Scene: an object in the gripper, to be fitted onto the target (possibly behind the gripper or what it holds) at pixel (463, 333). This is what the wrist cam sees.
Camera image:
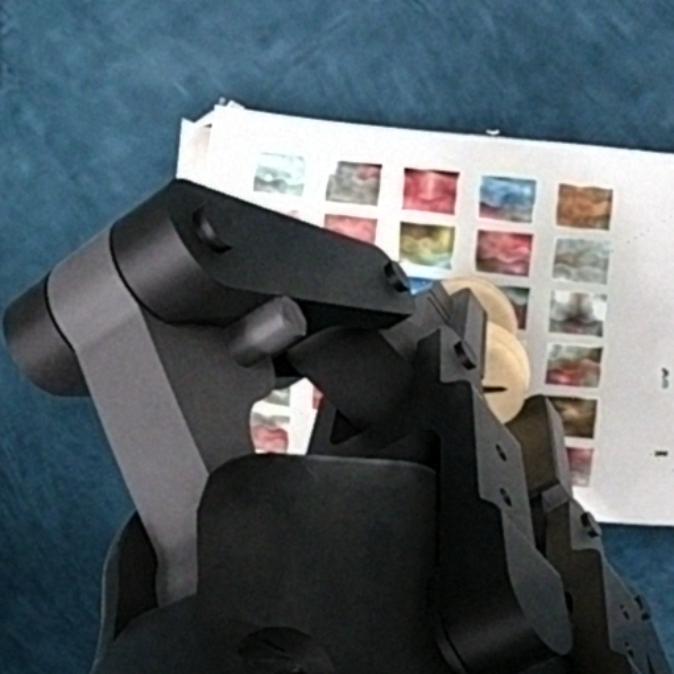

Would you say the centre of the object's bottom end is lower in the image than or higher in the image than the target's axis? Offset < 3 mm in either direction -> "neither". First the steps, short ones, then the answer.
Leading end at (474, 365), target at (463, 333)
Gap along the axis ≈ 6.6 mm
Pushed straight on, it lands at (474, 360)
Its miss has a component of 26.8 px down in the image
Scale that way ≈ 4.2 px/mm
Offset = 26.8 / 4.2 = 6.4 mm
So: lower
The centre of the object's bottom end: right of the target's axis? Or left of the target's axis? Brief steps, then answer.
Leading end at (474, 365), target at (463, 333)
Gap along the axis ≈ 6.6 mm
Pushed straight on, it lands at (474, 360)
Its miss has a component of 11.8 px right
Scale that way ≈ 4.3 px/mm
Offset = 11.8 / 4.3 = 2.7 mm
So: right
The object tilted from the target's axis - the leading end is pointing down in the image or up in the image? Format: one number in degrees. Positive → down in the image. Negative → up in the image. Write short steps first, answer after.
Leading end at (474, 365)
10 mm back along its center line: (465, 388)
If it were straight, that would be at (473, 374)
The difference has a component of 14.4 px down in the image
At about 4.53 px/mm, that's 14.4 / 4.53 = 3.2 mm
Its rear end leans asin(3.2 / 10) = 19° that way, so its leading end points up in the image
So: -19
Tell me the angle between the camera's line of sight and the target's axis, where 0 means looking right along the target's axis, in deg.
9
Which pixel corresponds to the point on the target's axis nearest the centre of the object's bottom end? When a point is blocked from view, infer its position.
(462, 337)
